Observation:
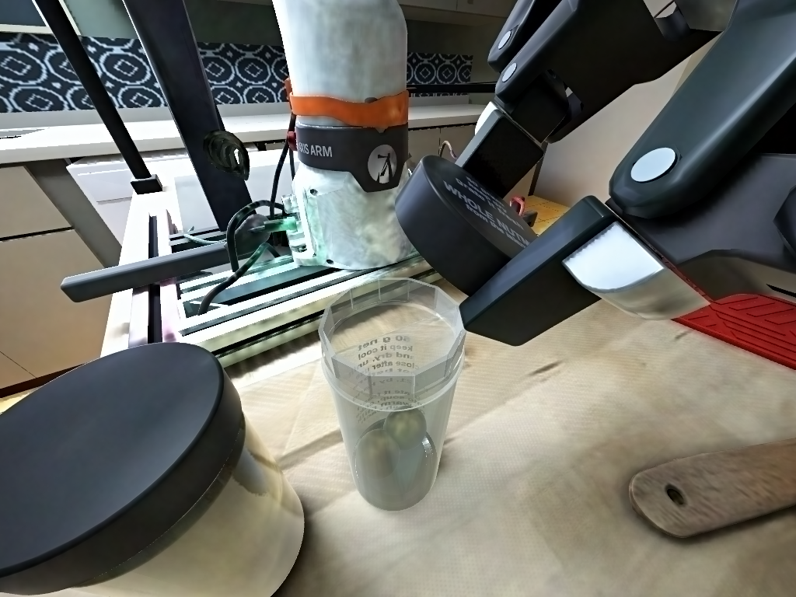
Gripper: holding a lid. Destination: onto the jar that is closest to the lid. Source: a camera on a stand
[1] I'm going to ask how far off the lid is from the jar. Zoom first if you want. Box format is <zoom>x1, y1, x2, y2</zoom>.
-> <zoom>250, 100, 610, 460</zoom>
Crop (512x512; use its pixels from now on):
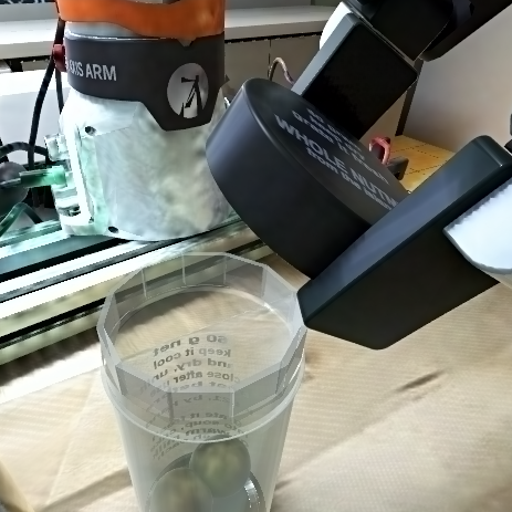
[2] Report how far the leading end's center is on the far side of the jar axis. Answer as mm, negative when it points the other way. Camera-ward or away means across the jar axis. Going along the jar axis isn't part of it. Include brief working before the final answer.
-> Leading end at [301, 205], jar at [202, 308]
Gap along the axis ≈ 16.1 mm
Pushed straight on, it lands at [291, 265]
Its miss has a component of 49.6 px farther from the camera
Scale that way ≈ 2.67 px/mm
Offset = 49.6 / 2.67 = 18.6 mm
So: 18.6
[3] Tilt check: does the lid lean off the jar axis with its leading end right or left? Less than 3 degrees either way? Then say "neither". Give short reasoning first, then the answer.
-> Leading end at [301, 205]
10 mm back along its center line: [333, 171]
If it were straight, that would be at [307, 161]
The difference has a component of 27.1 px right
At about 4.95 px/mm, that's 27.1 / 4.95 = 5.5 mm
Its tail end leans asin(5.5 / 10) = 33° that way, so its leading end points left
So: Left
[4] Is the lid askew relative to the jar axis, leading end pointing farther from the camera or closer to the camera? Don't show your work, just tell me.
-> Farther
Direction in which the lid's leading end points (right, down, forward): [-0.53, 0.59, 0.60]
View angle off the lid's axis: 70 degrees
